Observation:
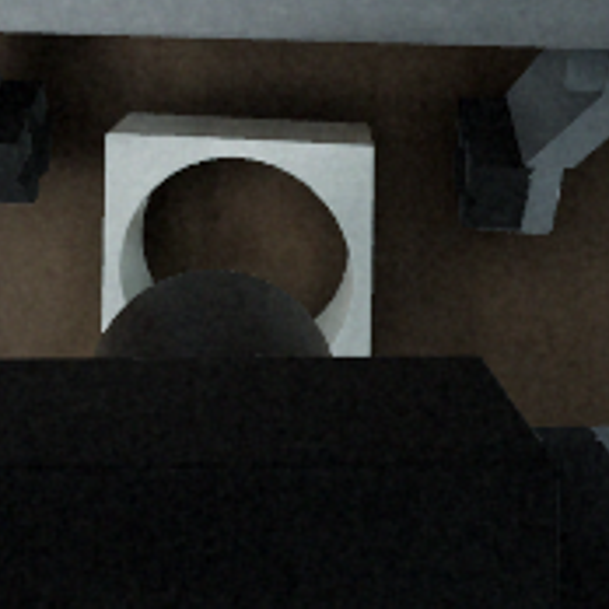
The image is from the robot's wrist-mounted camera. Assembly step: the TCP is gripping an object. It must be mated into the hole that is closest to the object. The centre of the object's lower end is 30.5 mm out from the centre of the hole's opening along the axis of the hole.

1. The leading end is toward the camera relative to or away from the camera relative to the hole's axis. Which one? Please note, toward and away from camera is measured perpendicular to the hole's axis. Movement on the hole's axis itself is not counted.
away
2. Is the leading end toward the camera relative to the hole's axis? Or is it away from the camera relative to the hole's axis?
away
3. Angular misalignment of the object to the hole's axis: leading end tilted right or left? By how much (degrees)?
left, 8 degrees
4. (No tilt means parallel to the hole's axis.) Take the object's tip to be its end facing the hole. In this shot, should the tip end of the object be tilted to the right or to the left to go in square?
It should be tilted to the right.
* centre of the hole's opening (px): (234, 273)
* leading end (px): (212, 393)
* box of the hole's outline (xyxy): [120, 156, 351, 390]
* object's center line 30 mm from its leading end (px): (219, 530)
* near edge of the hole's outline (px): (262, 161)
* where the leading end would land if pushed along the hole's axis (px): (233, 308)
